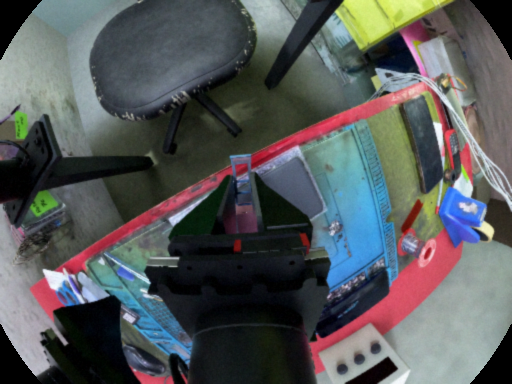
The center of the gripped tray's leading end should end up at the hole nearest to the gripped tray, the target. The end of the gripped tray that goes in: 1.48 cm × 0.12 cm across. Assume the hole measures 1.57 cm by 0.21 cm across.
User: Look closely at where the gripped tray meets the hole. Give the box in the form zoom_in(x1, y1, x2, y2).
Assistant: zoom_in(210, 150, 310, 250)
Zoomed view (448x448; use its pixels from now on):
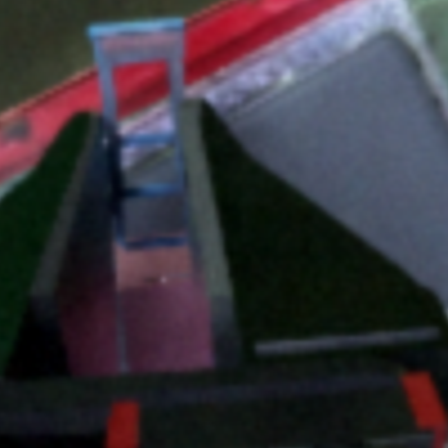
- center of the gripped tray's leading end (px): (156, 247)
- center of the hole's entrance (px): (190, 274)
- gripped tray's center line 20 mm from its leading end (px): (147, 144)
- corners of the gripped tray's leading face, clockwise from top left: (119, 248), (194, 243), (194, 246), (119, 251)
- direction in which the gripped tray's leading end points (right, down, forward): [0.07, 0.94, 0.33]
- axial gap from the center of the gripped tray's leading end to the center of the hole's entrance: 6.8 mm
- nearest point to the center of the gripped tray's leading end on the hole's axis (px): (188, 240)
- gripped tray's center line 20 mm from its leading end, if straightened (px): (147, 141)
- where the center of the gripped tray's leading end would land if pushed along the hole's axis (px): (160, 282)
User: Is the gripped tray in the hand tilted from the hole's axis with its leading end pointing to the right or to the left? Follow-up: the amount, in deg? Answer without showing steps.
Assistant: 0°
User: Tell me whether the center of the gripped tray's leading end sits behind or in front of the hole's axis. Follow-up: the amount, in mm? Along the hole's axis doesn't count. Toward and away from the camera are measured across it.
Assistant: Hard to tell from this view: probably between 6.0 mm in front and 8.0 mm behind. A closer look or another angle would help.
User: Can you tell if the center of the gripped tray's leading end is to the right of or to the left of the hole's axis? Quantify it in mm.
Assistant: left, 6.0 mm
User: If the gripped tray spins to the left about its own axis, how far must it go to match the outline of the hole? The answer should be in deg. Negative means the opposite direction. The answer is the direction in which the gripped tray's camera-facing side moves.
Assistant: -6
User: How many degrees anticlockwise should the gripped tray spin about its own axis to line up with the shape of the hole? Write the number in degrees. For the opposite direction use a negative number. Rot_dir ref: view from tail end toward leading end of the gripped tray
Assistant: 6
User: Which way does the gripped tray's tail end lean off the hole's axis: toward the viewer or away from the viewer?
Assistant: toward
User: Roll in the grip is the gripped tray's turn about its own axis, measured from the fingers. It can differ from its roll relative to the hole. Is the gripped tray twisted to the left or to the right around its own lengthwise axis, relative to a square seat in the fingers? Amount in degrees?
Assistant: left, 1°
